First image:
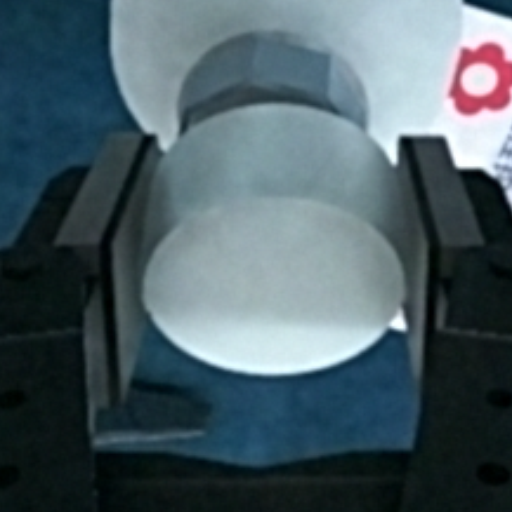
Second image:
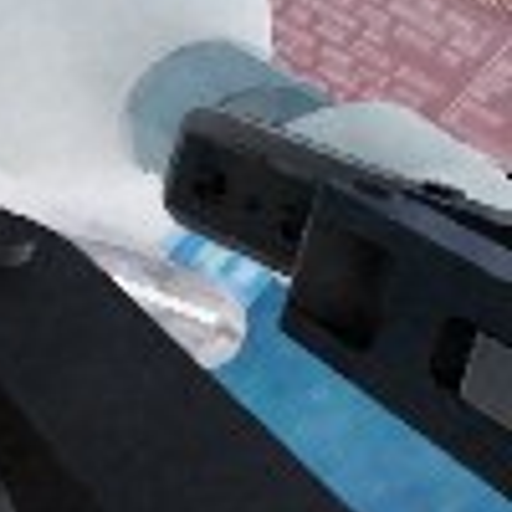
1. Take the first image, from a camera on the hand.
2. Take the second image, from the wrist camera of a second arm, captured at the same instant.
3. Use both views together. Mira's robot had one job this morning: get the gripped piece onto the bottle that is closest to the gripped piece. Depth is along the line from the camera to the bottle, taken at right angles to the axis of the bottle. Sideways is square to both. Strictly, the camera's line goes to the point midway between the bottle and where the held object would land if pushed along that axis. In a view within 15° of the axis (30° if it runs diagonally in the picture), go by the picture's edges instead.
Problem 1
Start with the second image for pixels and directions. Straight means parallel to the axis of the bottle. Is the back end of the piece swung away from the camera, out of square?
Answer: Yes

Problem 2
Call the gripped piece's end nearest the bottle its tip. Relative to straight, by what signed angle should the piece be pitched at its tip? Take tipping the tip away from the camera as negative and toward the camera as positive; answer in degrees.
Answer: -6°

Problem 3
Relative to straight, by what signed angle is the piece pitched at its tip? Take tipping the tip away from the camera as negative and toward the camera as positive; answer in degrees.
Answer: +6°

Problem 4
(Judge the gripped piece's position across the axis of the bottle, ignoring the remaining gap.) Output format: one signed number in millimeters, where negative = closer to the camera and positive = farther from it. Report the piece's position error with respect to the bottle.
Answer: 2.2

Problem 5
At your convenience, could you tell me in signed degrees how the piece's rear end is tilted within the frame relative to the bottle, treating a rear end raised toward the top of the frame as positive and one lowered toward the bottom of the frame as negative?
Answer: -7°

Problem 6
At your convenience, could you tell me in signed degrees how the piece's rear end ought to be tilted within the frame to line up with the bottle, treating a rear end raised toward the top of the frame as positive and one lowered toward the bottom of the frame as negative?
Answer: +7°

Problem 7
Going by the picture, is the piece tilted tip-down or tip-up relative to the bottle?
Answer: tip-up
